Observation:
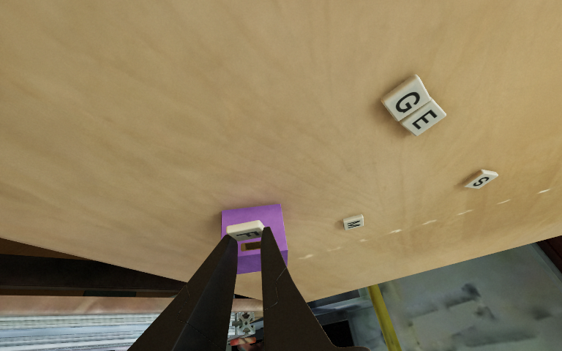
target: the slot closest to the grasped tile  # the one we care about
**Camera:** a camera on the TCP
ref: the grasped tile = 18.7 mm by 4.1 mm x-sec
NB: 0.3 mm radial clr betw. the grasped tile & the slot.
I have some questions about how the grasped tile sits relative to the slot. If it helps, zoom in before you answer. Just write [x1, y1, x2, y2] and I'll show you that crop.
[220, 180, 320, 280]
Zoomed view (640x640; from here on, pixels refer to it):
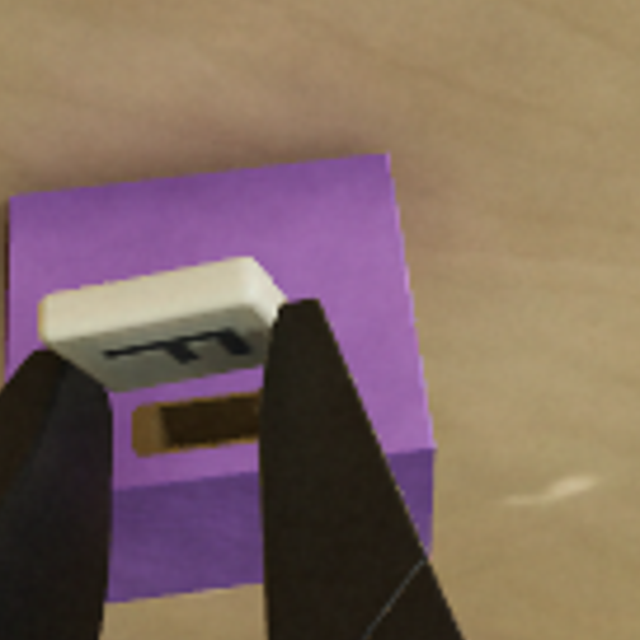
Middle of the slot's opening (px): (243, 417)
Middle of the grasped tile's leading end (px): (208, 356)
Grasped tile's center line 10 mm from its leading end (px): (175, 326)
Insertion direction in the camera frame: [0.00, 0.63, 0.78]
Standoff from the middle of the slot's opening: 26.9 mm
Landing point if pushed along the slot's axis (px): (233, 468)
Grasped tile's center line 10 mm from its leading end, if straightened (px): (197, 306)
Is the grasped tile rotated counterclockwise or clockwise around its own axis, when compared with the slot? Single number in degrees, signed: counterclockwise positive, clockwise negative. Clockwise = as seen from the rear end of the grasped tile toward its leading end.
-0.6
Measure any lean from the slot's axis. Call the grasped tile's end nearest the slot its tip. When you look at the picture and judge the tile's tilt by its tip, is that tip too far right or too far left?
The tip is too far right.
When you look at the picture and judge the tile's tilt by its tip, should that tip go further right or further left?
The tip should go further left.
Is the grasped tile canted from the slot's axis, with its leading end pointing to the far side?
Yes
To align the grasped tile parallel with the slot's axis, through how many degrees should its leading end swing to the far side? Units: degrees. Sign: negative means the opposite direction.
-7.5
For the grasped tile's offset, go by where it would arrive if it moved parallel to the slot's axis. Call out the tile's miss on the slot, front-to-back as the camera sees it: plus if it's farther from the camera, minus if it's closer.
-5.2 mm
